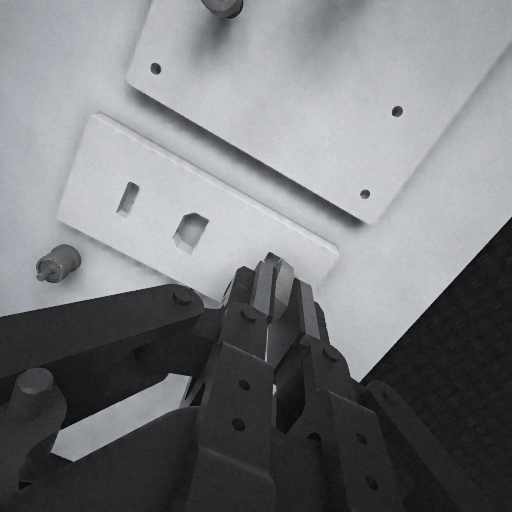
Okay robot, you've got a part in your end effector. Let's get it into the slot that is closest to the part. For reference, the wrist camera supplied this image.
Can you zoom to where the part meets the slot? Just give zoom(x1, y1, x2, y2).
zoom(230, 230, 330, 330)
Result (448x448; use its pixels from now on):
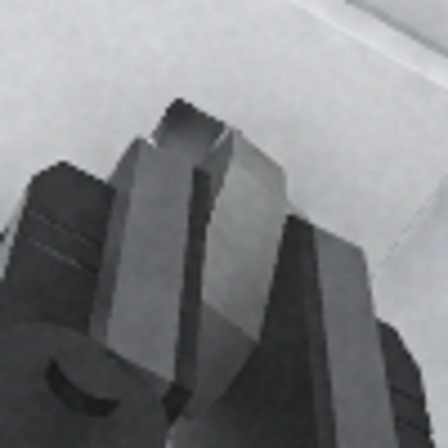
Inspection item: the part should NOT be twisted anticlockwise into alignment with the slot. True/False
False
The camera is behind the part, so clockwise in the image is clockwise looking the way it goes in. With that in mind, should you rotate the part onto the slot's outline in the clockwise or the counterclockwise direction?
Rotate it in the counterclockwise direction.
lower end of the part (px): [195, 214]
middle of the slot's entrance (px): [159, 194]
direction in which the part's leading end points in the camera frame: [0.07, -0.40, 0.92]
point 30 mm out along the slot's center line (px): [142, 361]
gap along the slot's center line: 3.9 mm
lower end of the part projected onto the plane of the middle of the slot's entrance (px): [196, 196]
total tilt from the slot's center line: 1°
